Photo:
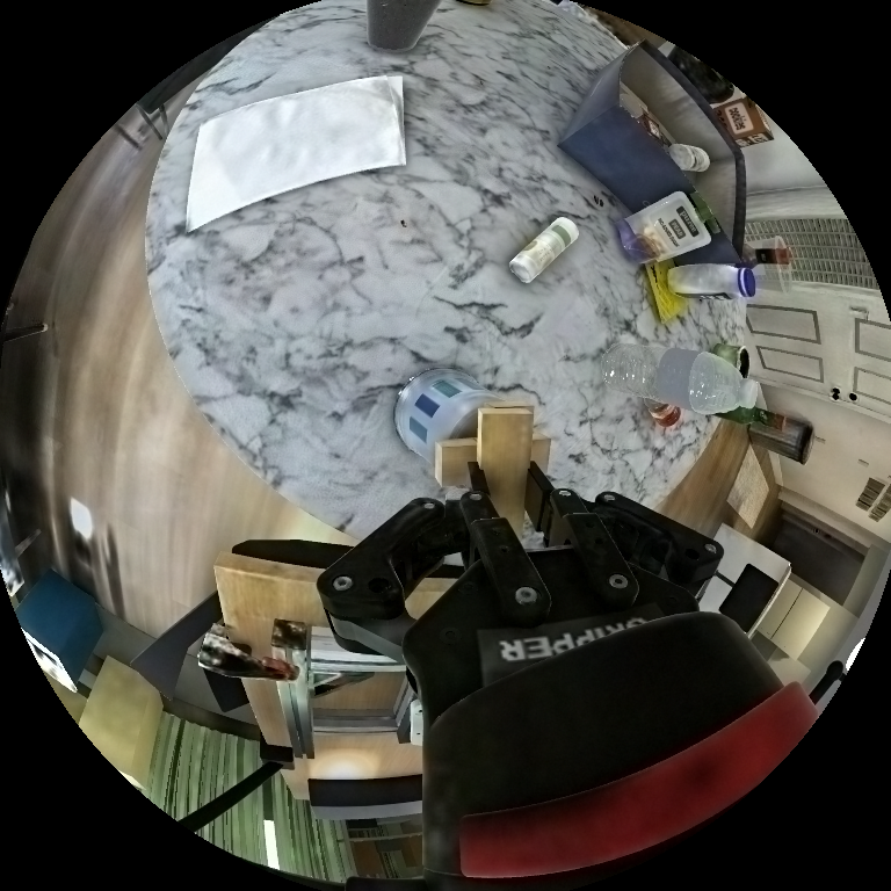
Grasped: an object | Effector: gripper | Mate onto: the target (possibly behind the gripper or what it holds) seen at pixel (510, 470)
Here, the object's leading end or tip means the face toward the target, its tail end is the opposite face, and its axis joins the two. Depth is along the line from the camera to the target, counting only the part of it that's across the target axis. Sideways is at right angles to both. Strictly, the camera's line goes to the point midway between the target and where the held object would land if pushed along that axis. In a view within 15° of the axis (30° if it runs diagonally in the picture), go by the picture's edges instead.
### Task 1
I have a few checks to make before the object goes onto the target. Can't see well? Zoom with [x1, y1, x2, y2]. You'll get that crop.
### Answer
[390, 370, 600, 580]
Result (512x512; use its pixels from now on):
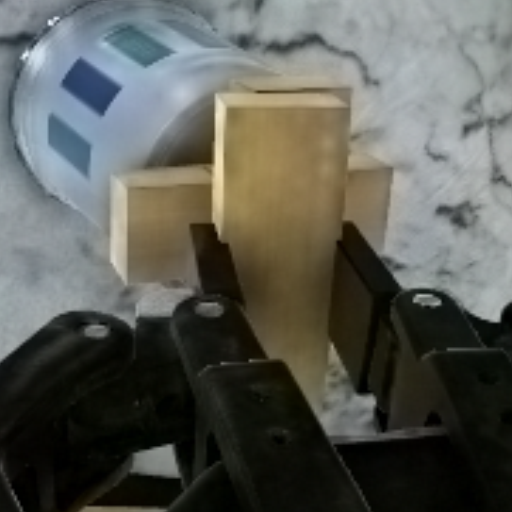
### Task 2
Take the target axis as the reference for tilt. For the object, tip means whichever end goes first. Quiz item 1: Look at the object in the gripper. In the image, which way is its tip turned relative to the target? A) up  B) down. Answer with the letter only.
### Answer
A
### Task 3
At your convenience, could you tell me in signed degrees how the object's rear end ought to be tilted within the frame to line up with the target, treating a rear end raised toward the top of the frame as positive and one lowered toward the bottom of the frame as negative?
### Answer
+9°
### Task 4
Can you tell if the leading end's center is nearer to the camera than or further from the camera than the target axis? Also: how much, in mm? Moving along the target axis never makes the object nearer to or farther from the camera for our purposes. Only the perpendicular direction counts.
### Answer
nearer, 9 mm
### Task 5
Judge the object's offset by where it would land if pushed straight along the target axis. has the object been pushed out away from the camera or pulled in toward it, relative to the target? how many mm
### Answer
pulled in toward the camera, 9 mm
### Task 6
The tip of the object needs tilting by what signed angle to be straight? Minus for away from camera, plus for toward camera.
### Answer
+12°
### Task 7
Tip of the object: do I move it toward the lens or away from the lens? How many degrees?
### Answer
Toward the lens, 12°
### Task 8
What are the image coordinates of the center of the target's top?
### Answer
(294, 243)
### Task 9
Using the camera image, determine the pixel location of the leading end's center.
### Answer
(266, 258)
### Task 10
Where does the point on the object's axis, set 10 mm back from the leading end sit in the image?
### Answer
(274, 276)
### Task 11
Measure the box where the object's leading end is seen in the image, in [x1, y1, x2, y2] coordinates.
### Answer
[204, 92, 332, 401]
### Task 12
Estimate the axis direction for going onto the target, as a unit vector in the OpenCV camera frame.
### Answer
[-0.28, -0.29, 0.91]
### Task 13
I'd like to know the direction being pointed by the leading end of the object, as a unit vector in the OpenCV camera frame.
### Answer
[-0.03, -0.29, 0.96]
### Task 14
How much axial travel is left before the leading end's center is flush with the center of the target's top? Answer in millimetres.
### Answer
7 mm
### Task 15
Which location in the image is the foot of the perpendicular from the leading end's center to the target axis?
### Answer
(308, 254)
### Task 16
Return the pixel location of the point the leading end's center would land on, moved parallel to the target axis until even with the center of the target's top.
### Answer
(253, 247)
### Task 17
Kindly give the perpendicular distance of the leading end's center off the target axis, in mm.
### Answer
11 mm
